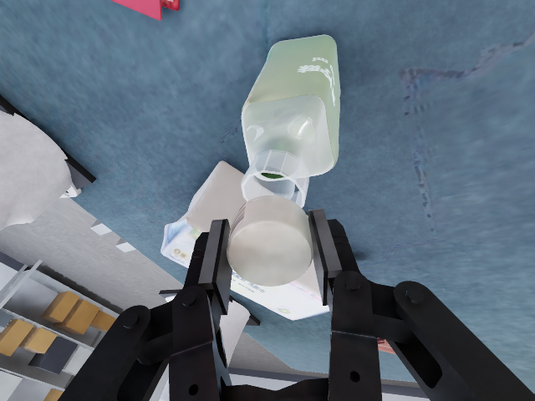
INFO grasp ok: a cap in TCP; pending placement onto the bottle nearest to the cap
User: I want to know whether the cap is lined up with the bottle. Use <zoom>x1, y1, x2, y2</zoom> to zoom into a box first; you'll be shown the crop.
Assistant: <zoom>190, 140, 370, 320</zoom>
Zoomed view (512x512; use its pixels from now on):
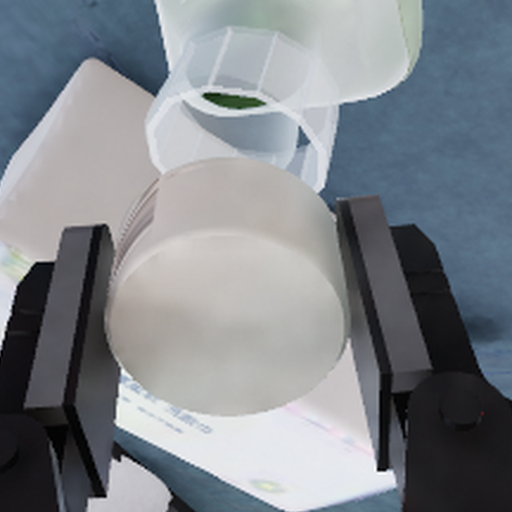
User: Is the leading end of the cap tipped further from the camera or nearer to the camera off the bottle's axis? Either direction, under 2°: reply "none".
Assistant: further
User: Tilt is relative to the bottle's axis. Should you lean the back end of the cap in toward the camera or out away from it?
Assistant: away
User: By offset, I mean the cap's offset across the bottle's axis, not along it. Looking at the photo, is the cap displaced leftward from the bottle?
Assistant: No
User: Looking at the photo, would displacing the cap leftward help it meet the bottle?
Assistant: Yes
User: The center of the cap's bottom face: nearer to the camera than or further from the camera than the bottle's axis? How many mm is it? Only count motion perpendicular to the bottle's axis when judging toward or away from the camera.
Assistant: further, 8.7 mm
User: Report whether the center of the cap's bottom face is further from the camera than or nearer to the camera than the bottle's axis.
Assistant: further
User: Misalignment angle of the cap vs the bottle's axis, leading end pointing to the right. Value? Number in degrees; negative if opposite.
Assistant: -9
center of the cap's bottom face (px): [228, 254]
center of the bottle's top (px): [235, 157]
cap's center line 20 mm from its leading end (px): [226, 332]
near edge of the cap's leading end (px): [251, 159]
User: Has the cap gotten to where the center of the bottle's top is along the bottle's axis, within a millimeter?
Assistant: no
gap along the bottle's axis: 14.3 mm
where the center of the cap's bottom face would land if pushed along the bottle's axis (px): [246, 194]
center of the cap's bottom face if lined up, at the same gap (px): [215, 218]
